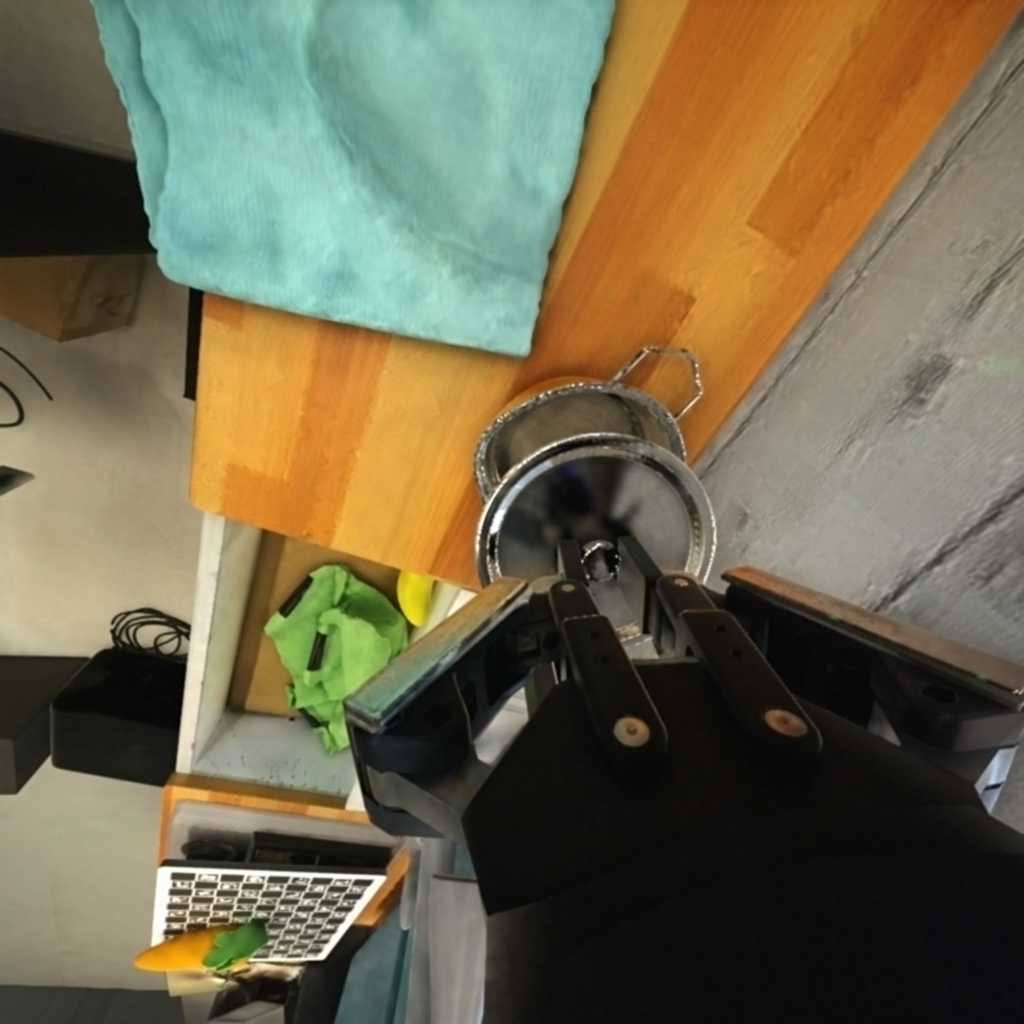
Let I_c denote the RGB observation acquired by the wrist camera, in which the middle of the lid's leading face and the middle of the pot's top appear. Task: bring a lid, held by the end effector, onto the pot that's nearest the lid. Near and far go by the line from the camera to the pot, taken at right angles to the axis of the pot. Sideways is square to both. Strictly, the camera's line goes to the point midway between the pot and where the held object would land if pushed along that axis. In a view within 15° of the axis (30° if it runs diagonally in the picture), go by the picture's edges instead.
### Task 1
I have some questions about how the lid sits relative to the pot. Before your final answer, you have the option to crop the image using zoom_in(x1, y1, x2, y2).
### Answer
zoom_in(360, 270, 820, 730)
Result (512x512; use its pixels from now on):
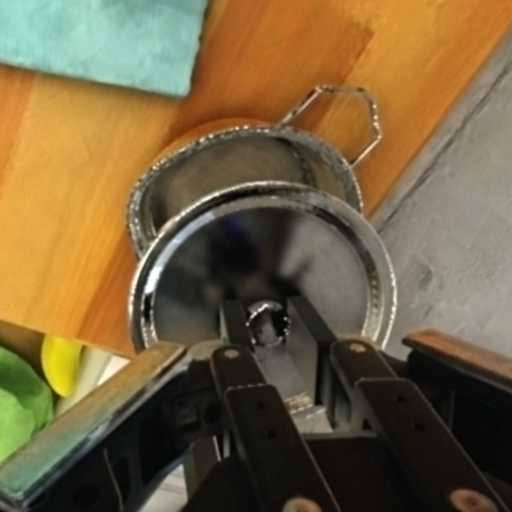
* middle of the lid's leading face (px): (259, 312)
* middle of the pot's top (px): (244, 238)
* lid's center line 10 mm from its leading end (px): (265, 323)
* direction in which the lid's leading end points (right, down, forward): [-0.01, -0.32, 0.95]
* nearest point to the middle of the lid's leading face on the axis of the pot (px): (263, 286)
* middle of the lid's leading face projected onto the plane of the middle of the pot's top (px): (241, 261)
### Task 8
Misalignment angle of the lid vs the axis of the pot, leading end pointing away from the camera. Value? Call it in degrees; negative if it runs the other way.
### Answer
13
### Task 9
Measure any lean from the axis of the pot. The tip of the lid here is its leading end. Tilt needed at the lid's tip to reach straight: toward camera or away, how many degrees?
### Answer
Toward, 13°
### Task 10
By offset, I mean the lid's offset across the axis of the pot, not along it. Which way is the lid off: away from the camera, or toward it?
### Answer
away
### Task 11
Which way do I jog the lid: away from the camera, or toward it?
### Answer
toward
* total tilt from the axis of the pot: 14°
